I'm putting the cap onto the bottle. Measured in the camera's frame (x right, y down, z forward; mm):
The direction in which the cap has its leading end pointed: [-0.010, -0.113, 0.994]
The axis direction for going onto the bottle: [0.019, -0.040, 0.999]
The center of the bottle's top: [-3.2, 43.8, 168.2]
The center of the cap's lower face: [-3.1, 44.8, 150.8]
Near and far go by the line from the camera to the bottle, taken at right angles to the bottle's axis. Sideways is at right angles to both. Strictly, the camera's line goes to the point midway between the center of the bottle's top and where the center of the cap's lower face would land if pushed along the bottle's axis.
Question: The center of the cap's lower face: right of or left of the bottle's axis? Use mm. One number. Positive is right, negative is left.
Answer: 0

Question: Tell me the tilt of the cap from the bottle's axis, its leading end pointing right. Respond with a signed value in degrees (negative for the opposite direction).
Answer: -2

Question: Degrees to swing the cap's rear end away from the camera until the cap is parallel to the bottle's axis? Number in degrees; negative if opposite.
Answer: -4
